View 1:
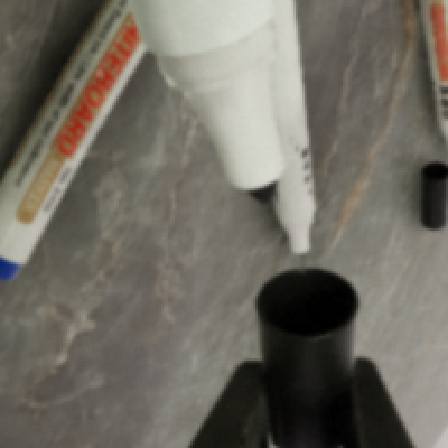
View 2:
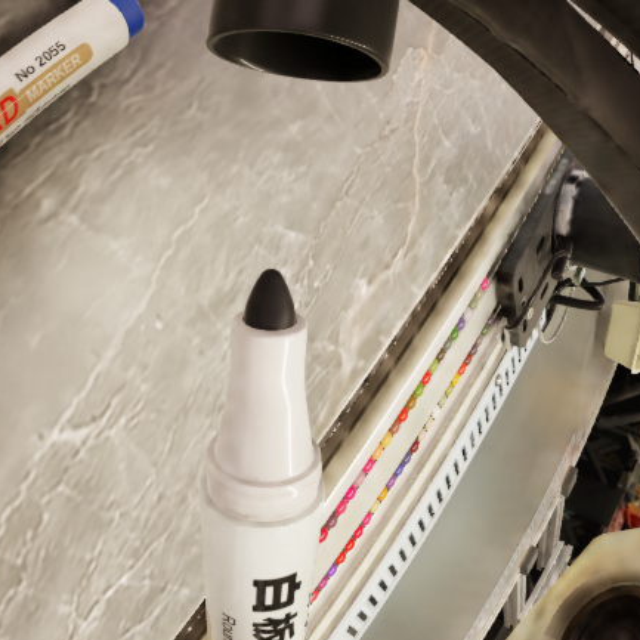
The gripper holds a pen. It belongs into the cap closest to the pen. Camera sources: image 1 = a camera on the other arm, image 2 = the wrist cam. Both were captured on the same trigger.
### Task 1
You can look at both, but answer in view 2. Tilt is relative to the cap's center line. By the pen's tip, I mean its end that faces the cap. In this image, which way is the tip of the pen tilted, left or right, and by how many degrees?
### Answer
Left, 5.9 degrees
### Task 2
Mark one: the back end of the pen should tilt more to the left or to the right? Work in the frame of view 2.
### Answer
left
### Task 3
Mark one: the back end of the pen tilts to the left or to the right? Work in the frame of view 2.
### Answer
right
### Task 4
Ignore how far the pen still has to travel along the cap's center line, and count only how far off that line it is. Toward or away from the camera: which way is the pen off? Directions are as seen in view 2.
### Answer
Away from the camera
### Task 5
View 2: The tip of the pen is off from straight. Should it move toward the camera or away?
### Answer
away
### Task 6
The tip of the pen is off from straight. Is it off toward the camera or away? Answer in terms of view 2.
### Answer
toward
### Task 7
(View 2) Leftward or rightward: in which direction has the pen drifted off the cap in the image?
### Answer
Rightward
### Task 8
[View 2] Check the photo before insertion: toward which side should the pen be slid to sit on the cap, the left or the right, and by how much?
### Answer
The left, 0.6 mm
